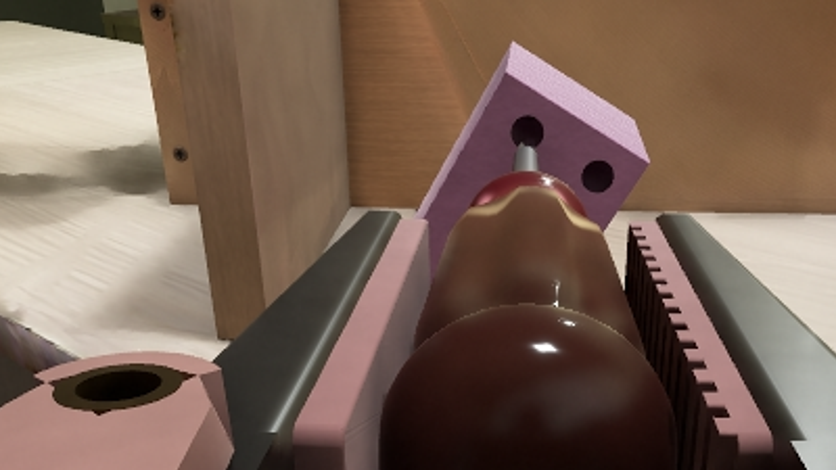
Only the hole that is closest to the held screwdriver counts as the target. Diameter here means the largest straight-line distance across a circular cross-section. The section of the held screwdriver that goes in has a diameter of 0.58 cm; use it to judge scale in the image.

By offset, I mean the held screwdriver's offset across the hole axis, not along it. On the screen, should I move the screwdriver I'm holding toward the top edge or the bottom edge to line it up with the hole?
top
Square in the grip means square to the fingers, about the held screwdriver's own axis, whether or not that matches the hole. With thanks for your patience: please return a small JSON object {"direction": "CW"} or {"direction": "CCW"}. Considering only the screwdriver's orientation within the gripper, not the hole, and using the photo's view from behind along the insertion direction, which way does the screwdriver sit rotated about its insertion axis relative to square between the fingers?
{"direction": "CW"}
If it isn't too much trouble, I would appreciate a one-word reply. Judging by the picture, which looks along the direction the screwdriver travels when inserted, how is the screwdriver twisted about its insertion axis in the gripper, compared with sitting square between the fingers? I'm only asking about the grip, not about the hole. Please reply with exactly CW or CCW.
CW
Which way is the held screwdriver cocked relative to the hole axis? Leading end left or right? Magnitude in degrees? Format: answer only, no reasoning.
1 degree left
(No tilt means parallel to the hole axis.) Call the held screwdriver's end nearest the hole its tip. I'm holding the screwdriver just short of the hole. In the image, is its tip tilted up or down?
Down
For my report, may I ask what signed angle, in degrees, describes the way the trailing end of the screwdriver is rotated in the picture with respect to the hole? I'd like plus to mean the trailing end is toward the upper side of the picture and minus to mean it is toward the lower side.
+6°
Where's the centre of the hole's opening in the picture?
[527, 132]
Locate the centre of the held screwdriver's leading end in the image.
[525, 153]
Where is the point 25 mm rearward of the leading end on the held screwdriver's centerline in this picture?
[525, 167]
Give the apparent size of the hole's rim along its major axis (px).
34
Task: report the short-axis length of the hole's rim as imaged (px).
33
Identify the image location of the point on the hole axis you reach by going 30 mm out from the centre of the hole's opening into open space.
[525, 160]
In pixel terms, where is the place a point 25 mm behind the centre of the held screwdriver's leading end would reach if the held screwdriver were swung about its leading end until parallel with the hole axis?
[523, 179]
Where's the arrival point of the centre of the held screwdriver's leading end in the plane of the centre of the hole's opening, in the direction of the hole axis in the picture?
[526, 140]
